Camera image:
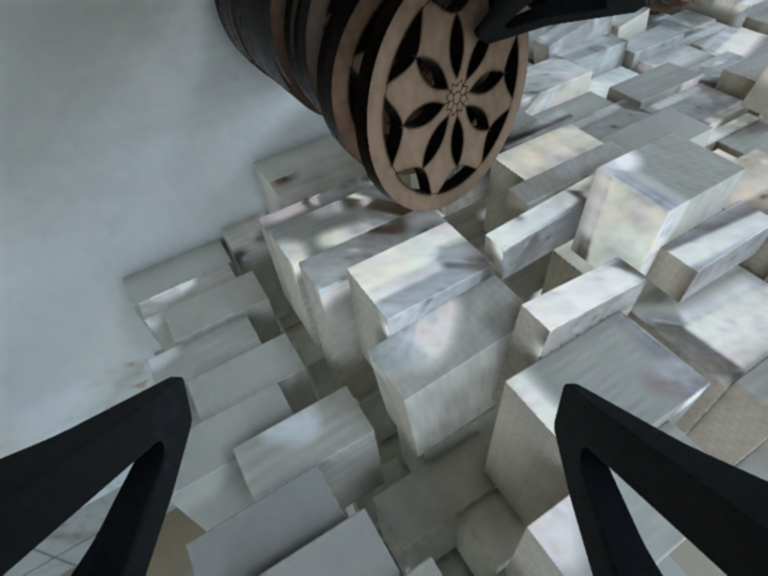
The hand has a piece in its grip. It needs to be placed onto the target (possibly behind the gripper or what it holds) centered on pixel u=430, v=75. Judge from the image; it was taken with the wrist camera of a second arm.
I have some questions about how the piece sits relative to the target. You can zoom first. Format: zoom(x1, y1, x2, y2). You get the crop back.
zoom(220, 0, 650, 430)
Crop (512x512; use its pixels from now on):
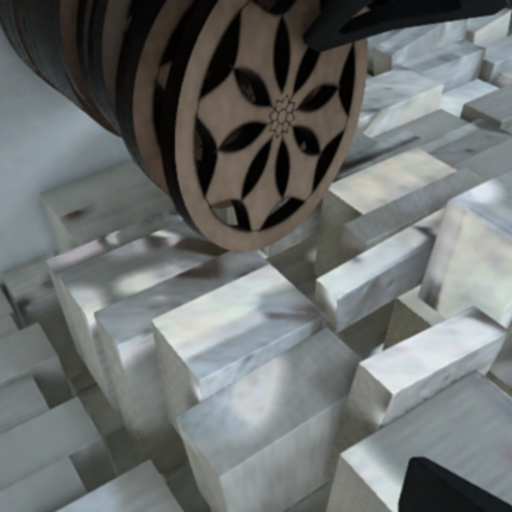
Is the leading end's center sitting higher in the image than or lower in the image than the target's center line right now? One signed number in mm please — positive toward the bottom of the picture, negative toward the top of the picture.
4.8
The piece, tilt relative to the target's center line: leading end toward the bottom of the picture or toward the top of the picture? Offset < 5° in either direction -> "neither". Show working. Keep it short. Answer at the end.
Leading end at (267,112)
10 mm back along its center line: (282,116)
If it were straight, that would be at (279,120)
The difference has a component of 4.9 px toward the top of the picture
At about 2.26 px/mm, that's 4.9 / 2.26 = 2.2 mm
Its back end leans asin(2.2 / 10) = 13° that way, so its leading end points toward the bottom of the picture
So: Down
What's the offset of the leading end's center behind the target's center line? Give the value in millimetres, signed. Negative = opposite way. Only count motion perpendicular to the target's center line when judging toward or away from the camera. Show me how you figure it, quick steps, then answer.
Leading end at (267,112), target at (250,89)
Gap along the axis ≈ 25.0 mm
Pushed straight on, it lands at (238,93)
Its miss has a component of 8.7 px toward the viewer
Scale that way ≈ 1.47 px/mm
Offset = 8.7 / 1.47 = 5.9 mm
So: -5.9
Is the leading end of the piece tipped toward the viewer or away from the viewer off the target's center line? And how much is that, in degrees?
6° toward
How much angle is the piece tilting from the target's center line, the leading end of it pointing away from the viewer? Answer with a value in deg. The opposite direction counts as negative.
-6
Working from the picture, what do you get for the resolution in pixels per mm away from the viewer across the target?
1.5
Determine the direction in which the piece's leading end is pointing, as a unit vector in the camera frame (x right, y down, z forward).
[-0.68, -0.44, 0.59]
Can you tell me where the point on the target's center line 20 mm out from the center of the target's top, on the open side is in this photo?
(273,104)
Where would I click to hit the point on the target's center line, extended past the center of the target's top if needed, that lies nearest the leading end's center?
(279,108)
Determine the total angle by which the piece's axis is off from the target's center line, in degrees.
14
